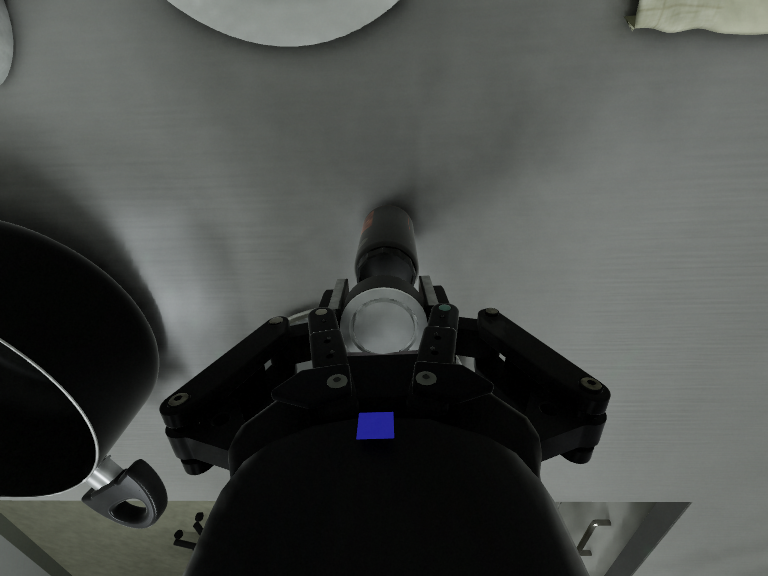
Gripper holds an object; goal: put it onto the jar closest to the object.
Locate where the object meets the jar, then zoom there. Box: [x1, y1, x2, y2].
[290, 210, 460, 380]
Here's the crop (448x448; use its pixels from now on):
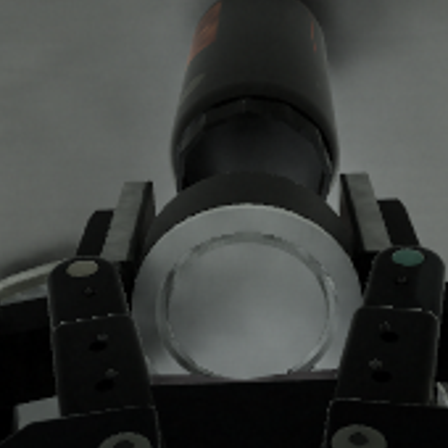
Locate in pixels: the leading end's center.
[247, 269]
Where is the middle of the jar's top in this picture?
[253, 182]
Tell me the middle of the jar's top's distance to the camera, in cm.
19.9 cm
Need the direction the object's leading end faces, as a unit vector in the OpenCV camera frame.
[0.01, -0.41, 0.91]
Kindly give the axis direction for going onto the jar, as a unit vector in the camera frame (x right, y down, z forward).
[0.02, -0.51, 0.86]
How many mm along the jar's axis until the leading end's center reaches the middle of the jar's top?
34.0 mm
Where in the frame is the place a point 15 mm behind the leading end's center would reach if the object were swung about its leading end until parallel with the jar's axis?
[245, 317]
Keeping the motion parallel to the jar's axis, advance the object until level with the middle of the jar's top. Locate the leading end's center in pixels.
[251, 183]
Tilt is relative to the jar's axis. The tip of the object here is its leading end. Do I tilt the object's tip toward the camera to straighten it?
Yes.
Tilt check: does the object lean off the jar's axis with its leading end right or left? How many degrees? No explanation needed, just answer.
Left, 1°
